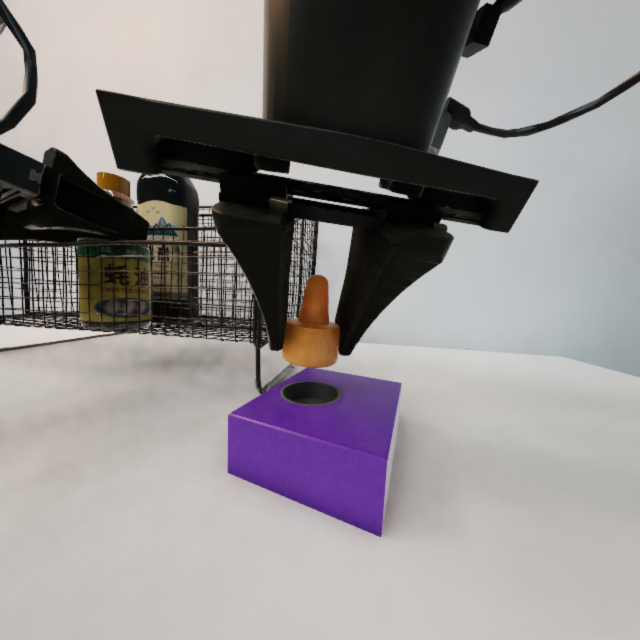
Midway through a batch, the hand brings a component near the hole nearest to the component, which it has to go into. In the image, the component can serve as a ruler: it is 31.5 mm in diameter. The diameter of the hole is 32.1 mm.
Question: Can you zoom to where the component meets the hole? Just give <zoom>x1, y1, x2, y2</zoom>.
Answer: <zoom>200, 200, 410, 410</zoom>
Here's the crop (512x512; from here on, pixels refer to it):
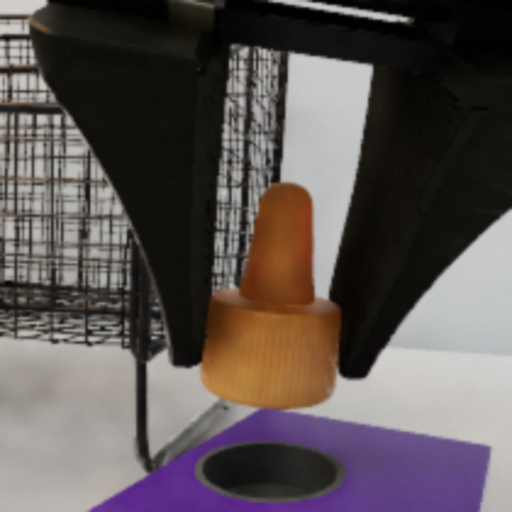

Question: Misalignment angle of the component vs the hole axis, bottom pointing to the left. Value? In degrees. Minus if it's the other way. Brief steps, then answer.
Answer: Bottom at (267, 383)
30 mm back along its center line: (281, 255)
If it were straight, that would be at (272, 253)
The difference has a component of 8.3 px to the right
At about 4.46 px/mm, that's 8.3 / 4.46 = 1.9 mm
Its top leans asin(1.9 / 30) = 4° that way, so its bottom points to the left
=> +4

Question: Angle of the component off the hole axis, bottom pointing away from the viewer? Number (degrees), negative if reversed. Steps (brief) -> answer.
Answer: If it were straight, the component would be seen about 75° from end-on
It's seen about 71° from end-on
Its top leans 75 - 71 = 4° toward the viewer, so its bottom points away from the viewer
=> +4

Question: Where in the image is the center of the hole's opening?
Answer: (270, 467)

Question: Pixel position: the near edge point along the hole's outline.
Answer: (269, 498)

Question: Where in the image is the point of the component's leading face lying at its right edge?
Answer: (334, 389)

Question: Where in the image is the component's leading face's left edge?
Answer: (199, 376)

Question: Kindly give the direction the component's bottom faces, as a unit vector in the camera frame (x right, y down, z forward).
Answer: [-0.11, 0.98, 0.18]

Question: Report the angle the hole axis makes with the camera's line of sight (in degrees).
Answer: 67°

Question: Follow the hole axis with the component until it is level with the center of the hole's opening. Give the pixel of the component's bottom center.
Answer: (263, 470)
